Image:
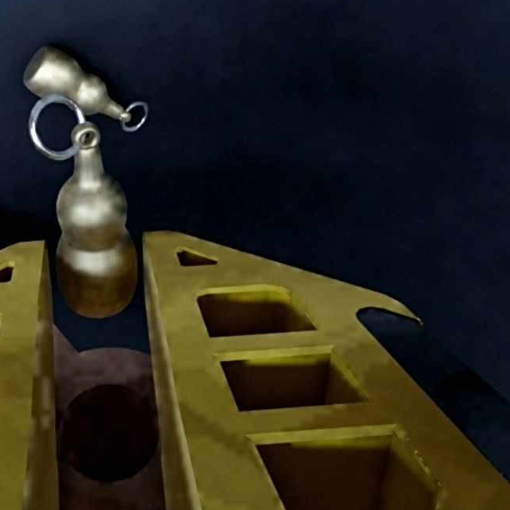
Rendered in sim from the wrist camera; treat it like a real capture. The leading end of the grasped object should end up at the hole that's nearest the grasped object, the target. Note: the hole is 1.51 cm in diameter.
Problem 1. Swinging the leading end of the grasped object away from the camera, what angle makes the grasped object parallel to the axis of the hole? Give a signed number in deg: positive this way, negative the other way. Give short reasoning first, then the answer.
Leading end at [99, 293]
30 mm back along its center line: [83, 103]
If it were straight, that would be at [85, 105]
The difference has a component of 1.8 px away from the camera
At about 3.57 px/mm, that's 1.8 / 3.57 = 0.5 mm
Its back end leans asin(0.5 / 30) = 1° that way, so its leading end points toward the camera
Answer: 1
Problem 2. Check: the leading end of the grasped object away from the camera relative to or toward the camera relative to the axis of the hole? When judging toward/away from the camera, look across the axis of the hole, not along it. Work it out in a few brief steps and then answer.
Leading end at [99, 293], hole at [108, 429]
Gap along the axis ≈ 23.1 mm
Pushed straight in, it lands at [107, 413]
Its miss has a component of 16.1 px away from the camera
Scale that way ≈ 6.22 px/mm
Offset = 16.1 / 6.22 = 2.6 mm
Answer: away
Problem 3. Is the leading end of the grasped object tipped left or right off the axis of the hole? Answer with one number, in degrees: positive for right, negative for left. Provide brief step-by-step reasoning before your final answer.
Leading end at [99, 293]
30 mm back along its center line: [83, 103]
If it were straight, that would be at [85, 105]
The difference has a component of 2.3 px left
At about 7.83 px/mm, that's 2.3 / 7.83 = 0.3 mm
Its back end leans asin(0.3 / 30) = 1° that way, so its leading end points right
Answer: 1
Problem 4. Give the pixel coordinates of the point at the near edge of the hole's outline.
[112, 481]
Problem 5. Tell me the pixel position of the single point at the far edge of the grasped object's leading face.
[97, 268]
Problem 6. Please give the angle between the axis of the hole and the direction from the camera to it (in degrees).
37 degrees
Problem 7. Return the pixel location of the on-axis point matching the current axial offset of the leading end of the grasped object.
[100, 307]
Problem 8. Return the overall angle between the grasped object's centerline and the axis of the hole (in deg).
1 degree
